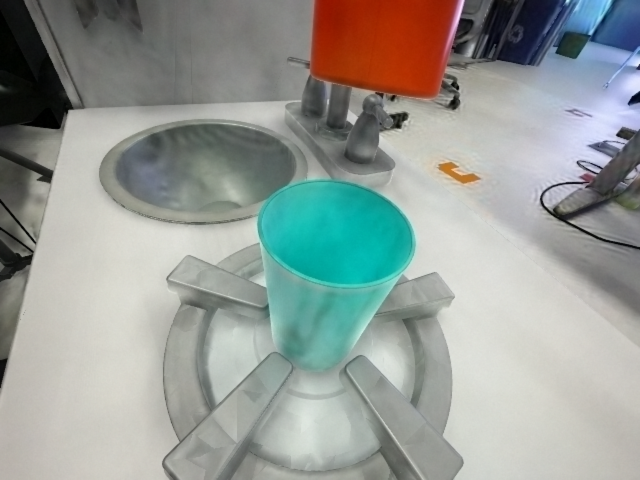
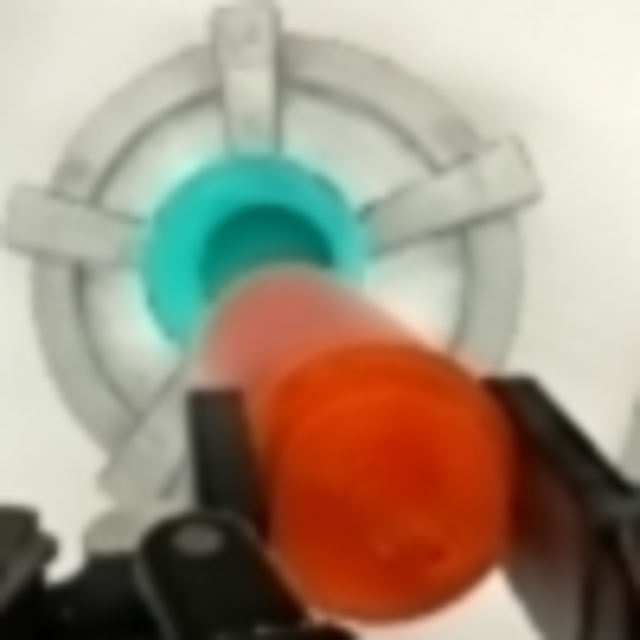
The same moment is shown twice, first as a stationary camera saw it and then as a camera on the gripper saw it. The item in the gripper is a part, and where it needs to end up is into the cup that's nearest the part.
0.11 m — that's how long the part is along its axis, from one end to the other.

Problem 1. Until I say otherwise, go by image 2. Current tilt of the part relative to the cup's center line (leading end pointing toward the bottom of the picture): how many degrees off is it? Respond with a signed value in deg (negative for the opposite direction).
-12
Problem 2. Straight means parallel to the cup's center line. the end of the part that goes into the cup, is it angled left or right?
left
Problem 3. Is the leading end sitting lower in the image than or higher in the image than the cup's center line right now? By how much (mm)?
17.7 mm lower
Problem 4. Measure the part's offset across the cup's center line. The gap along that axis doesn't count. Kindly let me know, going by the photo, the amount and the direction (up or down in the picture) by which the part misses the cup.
Down, 17.7 mm
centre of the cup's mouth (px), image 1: x=337, y=222
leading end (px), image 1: x=371, y=88
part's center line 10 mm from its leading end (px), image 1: x=381, y=45
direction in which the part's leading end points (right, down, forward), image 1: [-0.15, 0.85, 0.51]
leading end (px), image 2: x=288, y=354
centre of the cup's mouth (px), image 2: x=252, y=265
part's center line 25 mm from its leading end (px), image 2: x=303, y=391
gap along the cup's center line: 33.2 mm
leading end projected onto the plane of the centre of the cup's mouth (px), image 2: x=293, y=348
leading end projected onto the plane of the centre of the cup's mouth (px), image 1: x=348, y=188
